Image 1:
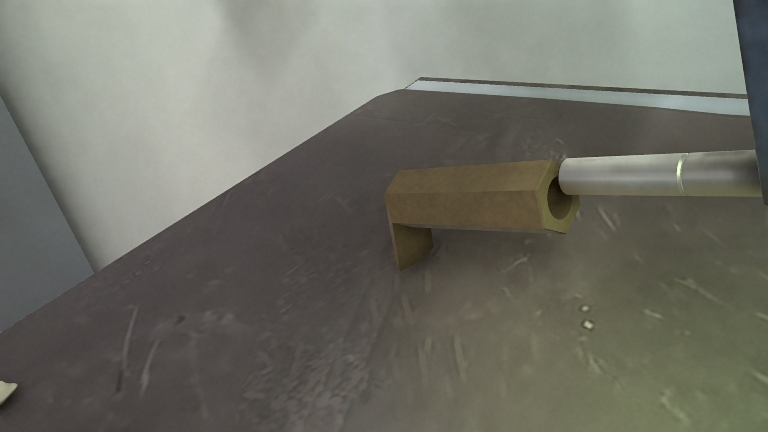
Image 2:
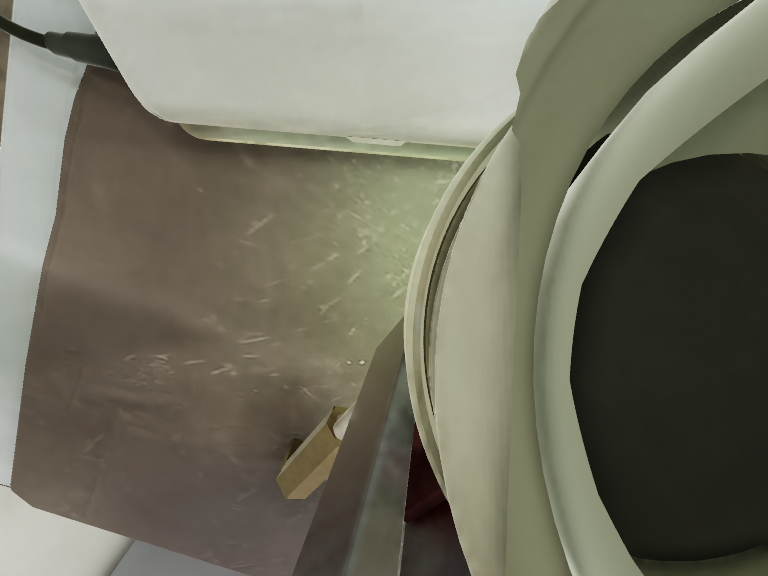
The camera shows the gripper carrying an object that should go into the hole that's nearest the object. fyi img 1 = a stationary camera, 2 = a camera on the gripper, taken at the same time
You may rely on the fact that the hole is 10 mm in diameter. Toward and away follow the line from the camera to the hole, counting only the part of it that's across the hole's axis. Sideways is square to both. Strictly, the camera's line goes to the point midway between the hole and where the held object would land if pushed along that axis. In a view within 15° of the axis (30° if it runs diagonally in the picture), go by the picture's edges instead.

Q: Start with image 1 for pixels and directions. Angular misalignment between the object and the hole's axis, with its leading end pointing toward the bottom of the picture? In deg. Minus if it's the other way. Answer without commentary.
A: -1
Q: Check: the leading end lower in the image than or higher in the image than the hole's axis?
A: Higher
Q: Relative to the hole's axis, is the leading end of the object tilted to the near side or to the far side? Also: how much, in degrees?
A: 0°
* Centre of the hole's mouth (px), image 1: [560, 197]
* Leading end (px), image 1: [565, 176]
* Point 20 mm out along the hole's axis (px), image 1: [650, 196]
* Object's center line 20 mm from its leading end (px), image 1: [658, 174]
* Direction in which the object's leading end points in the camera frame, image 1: [-0.65, -0.04, 0.76]
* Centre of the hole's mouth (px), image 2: [347, 425]
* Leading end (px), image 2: [342, 431]
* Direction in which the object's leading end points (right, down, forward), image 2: [-0.53, 0.69, 0.50]
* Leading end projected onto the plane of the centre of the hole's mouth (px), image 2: [340, 433]
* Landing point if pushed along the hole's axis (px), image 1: [559, 176]
